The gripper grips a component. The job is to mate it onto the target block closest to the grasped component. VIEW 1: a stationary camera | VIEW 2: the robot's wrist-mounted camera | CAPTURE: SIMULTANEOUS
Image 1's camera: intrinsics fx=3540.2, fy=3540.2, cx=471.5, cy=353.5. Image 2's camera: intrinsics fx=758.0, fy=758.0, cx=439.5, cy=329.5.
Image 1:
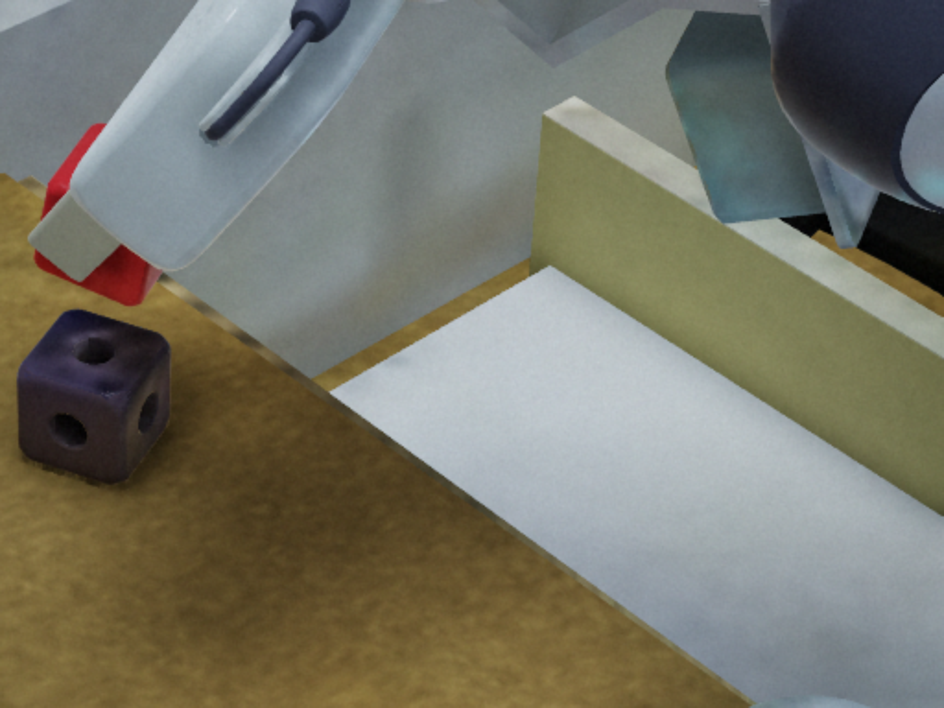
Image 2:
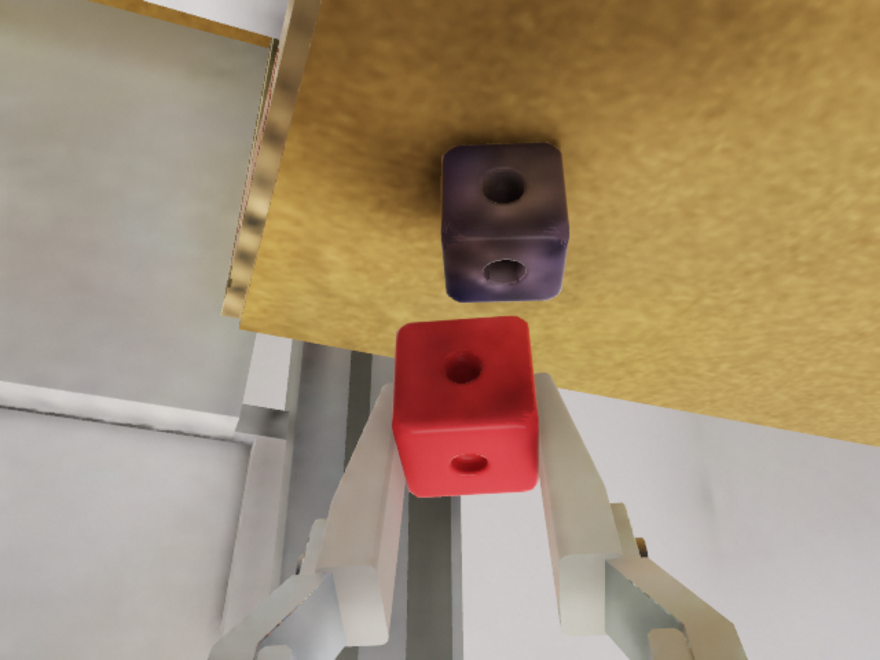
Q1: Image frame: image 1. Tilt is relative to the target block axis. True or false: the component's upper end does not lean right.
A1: false
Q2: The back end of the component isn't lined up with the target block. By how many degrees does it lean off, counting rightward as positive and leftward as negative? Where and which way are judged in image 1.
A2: +9°
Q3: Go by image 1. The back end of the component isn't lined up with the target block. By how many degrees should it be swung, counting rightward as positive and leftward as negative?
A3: -9°
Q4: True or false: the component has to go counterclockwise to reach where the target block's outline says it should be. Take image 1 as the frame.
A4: False.
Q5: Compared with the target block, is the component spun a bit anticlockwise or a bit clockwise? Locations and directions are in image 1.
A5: anticlockwise
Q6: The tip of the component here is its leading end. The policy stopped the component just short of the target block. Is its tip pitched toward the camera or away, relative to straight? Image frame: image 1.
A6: Its tip is pitched away from the camera.
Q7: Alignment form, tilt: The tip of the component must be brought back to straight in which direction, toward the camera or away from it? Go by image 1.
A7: The tip must be brought back 6° toward the camera.
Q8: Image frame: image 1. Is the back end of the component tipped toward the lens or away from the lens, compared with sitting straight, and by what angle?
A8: Toward the lens, 6°
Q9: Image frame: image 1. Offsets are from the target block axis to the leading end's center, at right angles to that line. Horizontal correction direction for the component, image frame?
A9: left
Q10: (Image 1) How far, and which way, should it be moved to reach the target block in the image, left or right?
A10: 4 mm left
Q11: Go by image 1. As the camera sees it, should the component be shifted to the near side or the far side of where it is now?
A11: the near side
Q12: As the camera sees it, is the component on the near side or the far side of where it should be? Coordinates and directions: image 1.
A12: the far side
